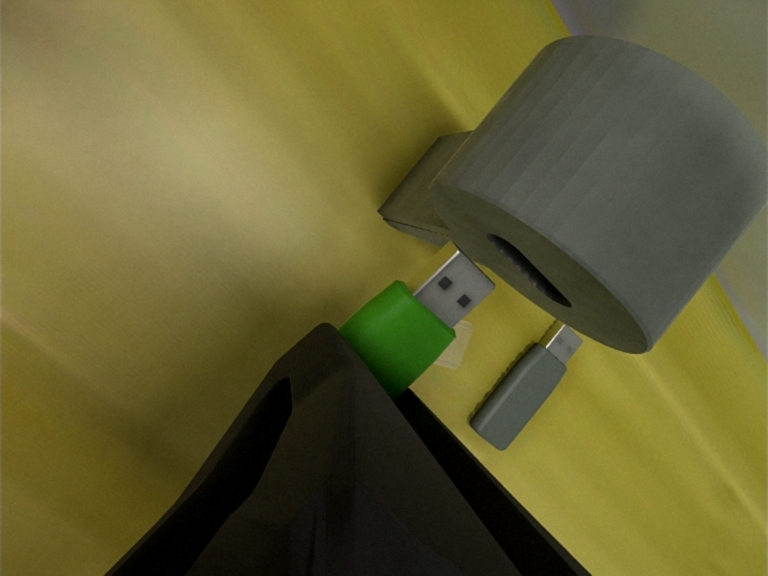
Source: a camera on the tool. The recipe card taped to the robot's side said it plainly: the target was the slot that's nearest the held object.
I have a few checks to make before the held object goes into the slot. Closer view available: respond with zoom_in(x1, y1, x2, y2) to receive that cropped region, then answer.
zoom_in(300, 70, 700, 470)
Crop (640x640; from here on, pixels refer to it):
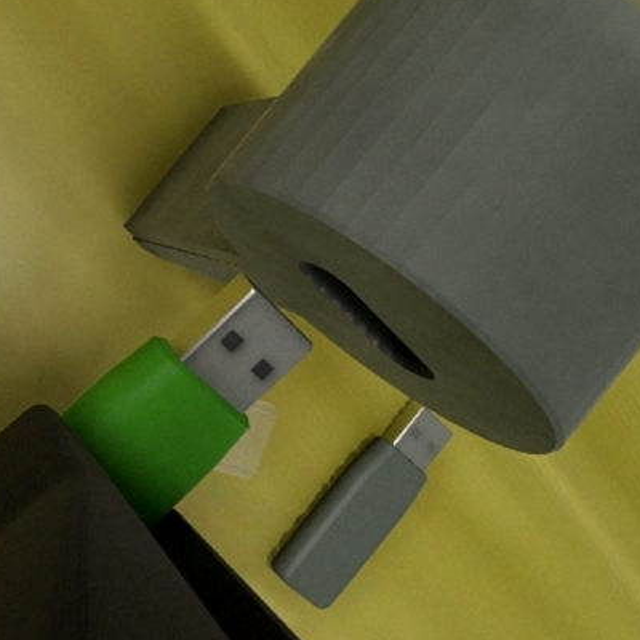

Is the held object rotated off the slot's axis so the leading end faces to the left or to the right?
Right

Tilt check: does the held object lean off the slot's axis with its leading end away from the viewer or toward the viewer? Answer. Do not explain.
Toward

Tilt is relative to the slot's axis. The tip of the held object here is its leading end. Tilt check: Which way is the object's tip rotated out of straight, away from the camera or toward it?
The tip is rotated 11° toward the camera.

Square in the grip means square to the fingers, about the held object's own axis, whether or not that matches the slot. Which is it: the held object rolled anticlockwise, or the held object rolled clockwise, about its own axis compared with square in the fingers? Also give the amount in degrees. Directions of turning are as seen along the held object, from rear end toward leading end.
Clockwise, 9°

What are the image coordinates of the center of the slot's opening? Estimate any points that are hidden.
(366, 321)

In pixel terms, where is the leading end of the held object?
(279, 309)

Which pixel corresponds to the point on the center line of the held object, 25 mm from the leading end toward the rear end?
(122, 456)

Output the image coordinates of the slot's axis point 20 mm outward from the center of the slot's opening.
(254, 459)

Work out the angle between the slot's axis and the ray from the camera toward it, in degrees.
78°

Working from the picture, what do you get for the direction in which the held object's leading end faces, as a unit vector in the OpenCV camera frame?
[0.71, -0.68, -0.17]

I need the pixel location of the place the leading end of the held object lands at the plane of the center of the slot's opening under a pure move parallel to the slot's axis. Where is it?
(307, 274)
